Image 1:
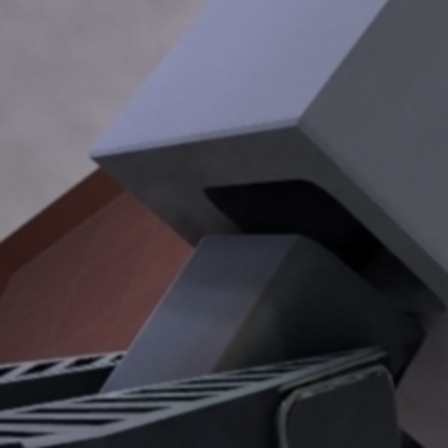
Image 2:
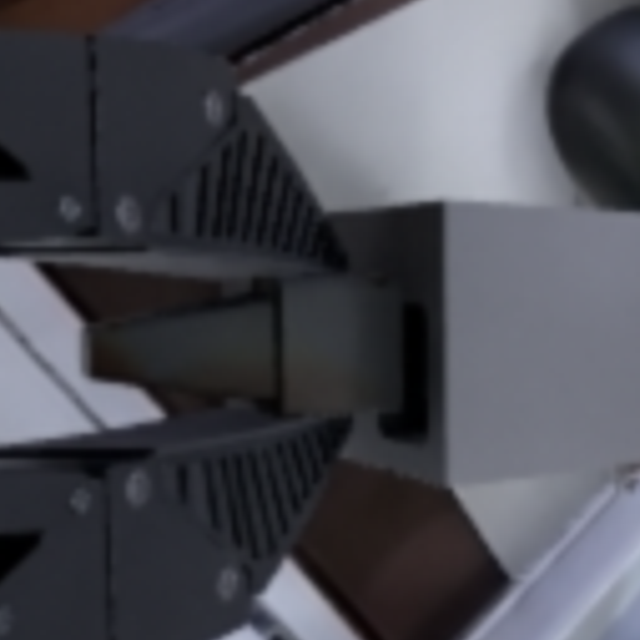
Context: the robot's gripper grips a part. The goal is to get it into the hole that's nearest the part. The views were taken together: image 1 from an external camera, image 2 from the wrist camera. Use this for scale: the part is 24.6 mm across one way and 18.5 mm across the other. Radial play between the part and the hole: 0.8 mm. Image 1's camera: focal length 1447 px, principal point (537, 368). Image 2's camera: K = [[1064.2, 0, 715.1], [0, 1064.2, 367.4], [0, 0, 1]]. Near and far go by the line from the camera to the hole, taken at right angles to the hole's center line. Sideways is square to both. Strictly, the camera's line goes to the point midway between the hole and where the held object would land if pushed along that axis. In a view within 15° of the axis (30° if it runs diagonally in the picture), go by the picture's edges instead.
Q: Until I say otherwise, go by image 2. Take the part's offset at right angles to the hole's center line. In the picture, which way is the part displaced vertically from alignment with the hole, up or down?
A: Up
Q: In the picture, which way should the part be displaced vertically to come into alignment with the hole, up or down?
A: Down
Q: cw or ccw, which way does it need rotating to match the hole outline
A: ccw
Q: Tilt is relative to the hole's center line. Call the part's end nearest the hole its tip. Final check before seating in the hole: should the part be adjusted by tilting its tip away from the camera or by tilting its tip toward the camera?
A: It should be adjusted by tilting its tip 4° away from the camera.
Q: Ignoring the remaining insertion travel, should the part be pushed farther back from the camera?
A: No.
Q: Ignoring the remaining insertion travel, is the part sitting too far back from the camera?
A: Yes.
